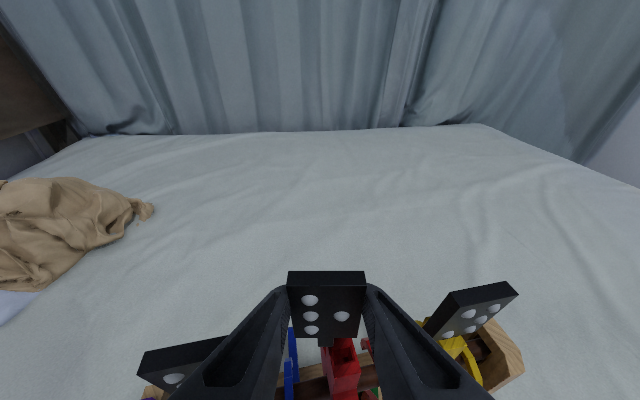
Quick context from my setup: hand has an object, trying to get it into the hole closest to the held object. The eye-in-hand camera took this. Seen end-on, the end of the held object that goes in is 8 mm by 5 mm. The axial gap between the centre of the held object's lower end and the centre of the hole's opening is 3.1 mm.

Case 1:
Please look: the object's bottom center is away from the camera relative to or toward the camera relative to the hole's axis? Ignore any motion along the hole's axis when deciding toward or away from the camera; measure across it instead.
Away
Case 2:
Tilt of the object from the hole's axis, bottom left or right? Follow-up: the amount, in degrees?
Right, 1°
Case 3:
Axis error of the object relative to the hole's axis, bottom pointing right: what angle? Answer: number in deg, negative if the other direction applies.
1
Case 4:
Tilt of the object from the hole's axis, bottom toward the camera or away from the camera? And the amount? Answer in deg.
0°
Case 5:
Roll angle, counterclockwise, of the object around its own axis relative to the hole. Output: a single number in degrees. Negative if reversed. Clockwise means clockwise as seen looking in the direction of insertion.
-11
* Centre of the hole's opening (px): (343, 354)
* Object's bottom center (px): (325, 343)
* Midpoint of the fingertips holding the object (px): (325, 295)
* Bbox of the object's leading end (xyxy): [318, 339, 332, 348]
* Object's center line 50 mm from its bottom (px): (326, 288)
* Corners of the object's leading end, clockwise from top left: (318, 339), (331, 339), (332, 348), (318, 348)
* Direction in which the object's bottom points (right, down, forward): [0.01, 0.82, 0.57]
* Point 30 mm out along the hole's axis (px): (347, 327)
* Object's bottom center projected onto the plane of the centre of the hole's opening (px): (325, 346)
